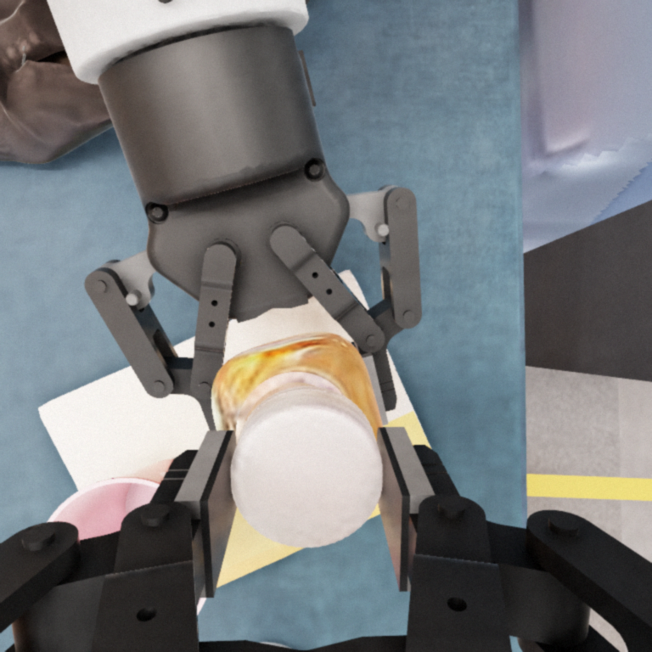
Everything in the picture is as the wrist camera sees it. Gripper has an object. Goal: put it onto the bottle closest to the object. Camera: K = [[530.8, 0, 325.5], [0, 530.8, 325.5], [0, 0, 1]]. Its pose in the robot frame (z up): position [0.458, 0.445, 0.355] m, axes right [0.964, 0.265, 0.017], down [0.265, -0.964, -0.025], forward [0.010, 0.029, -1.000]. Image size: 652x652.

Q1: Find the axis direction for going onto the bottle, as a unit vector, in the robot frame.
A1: [0.00, 0.00, -1.00]

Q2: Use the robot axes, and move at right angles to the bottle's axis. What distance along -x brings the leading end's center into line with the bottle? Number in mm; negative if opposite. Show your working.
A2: Move right ≈ -3.8 mm, along [0.96, 0.26, 0.00]
Move down in the image ≈ -1.7 mm, along [0.26, -0.96, 0.00]
x: -3.8 × 0.96 + -1.7 × 0.26 = -4.1 mm
Answer: 4.1

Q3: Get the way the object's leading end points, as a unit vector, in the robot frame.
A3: [-0.07, 0.21, -0.97]

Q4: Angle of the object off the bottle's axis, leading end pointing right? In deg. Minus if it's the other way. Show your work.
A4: Leading end at (307, 451)
10 mm back along its center line: (307, 468)
If it were straight, that would be at (306, 459)
The difference has a component of 0.5 px right
At about 3.83 px/mm, that's 0.5 / 3.83 = 0.1 mm
Its rear end leans asin(0.1 / 10) = 1° that way, so its leading end points left
Answer: -1

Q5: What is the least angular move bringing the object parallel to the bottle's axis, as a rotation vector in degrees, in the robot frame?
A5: [-12, -4, 0]

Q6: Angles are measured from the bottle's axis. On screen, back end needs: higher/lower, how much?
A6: Higher, 13°

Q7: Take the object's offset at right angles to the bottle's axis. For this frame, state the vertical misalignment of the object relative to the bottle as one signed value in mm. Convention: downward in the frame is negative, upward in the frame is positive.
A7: -1.7 mm
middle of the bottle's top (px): (295, 438)
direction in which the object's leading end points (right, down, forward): [-0.03, -0.20, 0.98]

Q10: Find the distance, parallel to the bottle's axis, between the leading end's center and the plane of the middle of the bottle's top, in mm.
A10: Hard to tell when looking along the axis: roughly 5 to 23 mm. A look from the side would settle it.
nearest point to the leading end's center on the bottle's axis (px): (293, 445)
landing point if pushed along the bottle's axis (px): (307, 444)
